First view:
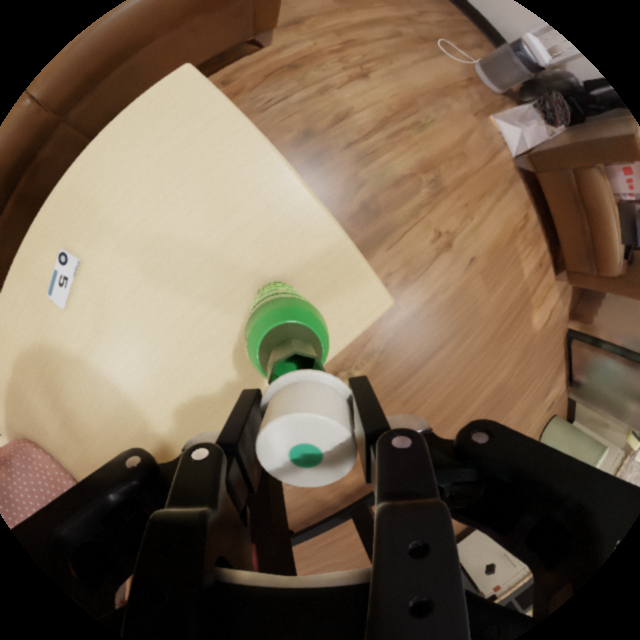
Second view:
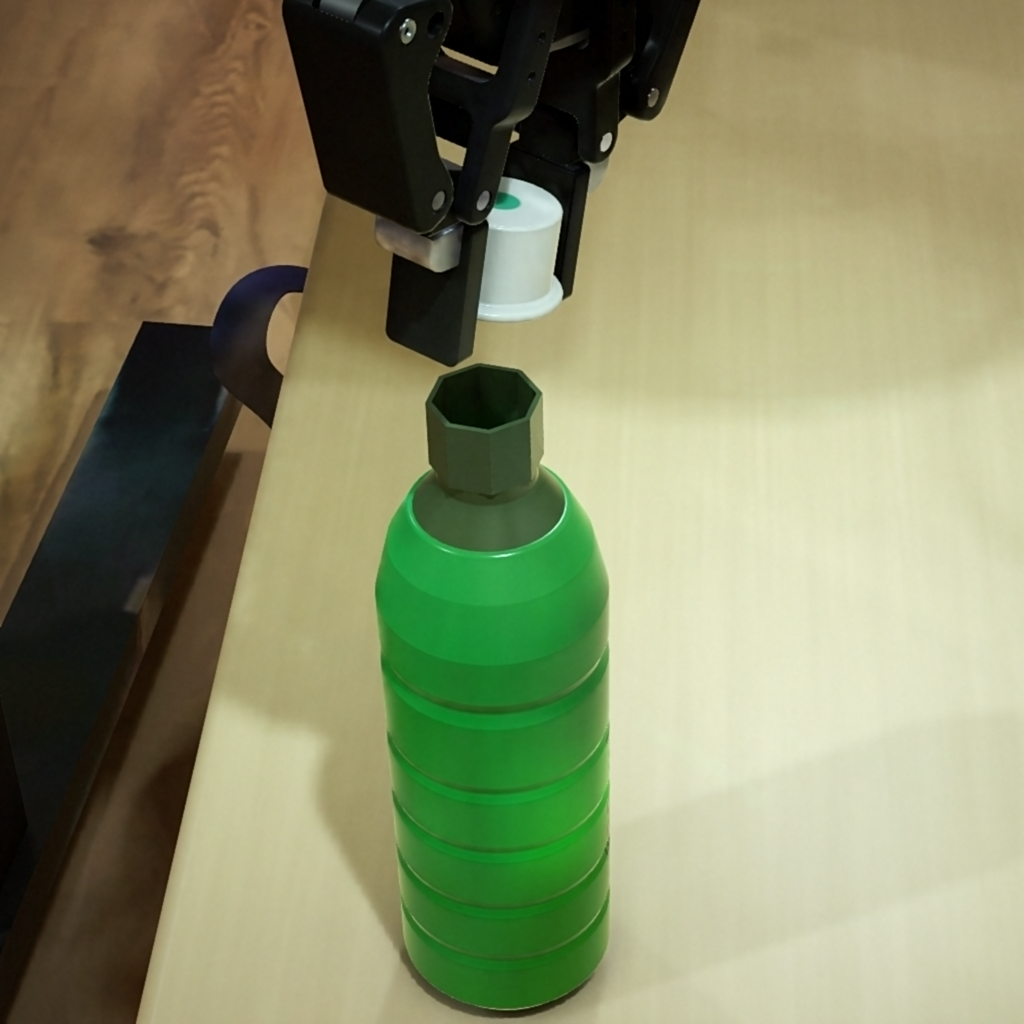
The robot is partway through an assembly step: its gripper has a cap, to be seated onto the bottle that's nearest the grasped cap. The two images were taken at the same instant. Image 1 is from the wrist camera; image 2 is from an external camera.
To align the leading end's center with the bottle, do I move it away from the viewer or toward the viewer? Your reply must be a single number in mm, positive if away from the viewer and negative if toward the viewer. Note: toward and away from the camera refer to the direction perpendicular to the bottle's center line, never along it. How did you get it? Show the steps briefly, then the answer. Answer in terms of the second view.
The second view: leading end at [487, 289], bottle at [483, 397]
The first view: leading end at [309, 413], bottle at [298, 379]
Let g be the gap along the axis, d the offset away from the second view's camera, and s the offset to the right in the second view
s ≈ 1.9 mm
In the second view it looks 26.0 mm out along the axis: 0.8 g + 0.61 d = 26.0
In the first view it looks 0.3 mm across the axis (right is positive): -0.85 d - 0.53 s = 0.3
Solving: g = 33.7 mm, d = -1.5 mm
So: 1.5
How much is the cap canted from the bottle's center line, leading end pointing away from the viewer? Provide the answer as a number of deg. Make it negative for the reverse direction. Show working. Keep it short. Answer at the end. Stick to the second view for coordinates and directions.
Leading end at [487, 289]
20 mm back along its center line: [498, 213]
If it were straight, that would be at [484, 219]
The difference has a component of 6.7 px away from the viewer
At about 2.33 px/mm, that's 6.7 / 2.33 = 2.9 mm
Its rear end leans asin(2.9 / 20) = 8° that way, so its leading end points toward the viewer
So: -8
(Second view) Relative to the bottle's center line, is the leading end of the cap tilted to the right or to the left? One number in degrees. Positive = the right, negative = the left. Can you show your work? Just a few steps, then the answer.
Leading end at [487, 289]
20 mm back along its center line: [498, 213]
If it were straight, that would be at [484, 219]
The difference has a component of 13.6 px to the right
At about 4.24 px/mm, that's 13.6 / 4.24 = 3.2 mm
Its rear end leans asin(3.2 / 20) = 9° that way, so its leading end points to the left
So: -9
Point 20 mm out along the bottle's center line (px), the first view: [304, 399]
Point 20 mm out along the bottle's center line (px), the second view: [481, 332]
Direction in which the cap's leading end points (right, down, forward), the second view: [-0.13, 0.85, 0.51]
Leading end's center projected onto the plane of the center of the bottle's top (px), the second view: [491, 401]
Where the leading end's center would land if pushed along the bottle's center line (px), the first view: [297, 374]
